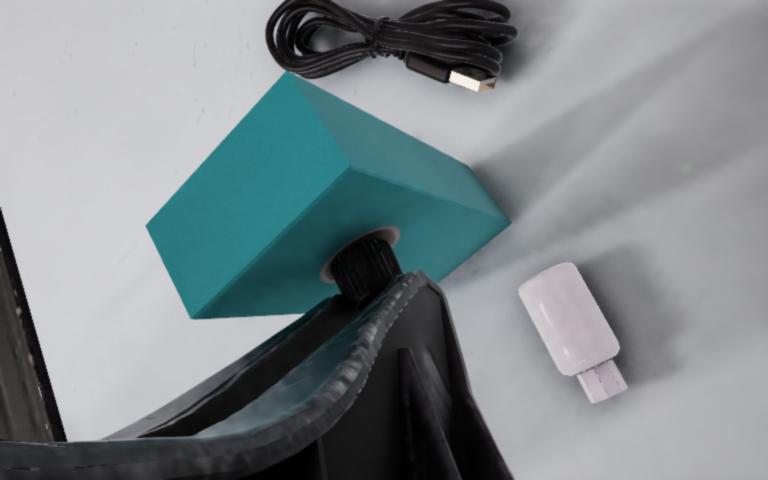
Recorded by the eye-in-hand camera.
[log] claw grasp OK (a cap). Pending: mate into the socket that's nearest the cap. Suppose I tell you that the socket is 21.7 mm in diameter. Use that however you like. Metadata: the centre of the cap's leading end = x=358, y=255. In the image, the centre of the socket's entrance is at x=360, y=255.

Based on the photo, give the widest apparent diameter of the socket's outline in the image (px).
82
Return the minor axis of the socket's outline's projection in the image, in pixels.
29
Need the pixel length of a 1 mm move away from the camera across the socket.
1.3
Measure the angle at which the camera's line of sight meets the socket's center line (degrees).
69
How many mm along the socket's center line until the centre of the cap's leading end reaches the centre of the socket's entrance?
3 mm
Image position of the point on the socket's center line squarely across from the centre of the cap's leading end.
x=367, y=265
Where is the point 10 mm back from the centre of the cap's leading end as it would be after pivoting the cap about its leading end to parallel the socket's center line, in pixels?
x=379, y=288
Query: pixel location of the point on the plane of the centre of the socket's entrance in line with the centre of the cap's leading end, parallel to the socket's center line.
x=352, y=245
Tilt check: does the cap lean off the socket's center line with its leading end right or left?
Right
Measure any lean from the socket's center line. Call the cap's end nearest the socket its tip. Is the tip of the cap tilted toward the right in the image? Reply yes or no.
yes
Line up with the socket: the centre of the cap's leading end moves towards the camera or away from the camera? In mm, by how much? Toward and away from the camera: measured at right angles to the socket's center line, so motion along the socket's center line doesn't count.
9 mm away
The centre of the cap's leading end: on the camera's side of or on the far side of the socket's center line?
Camera's side
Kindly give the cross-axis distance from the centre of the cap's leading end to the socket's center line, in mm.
9
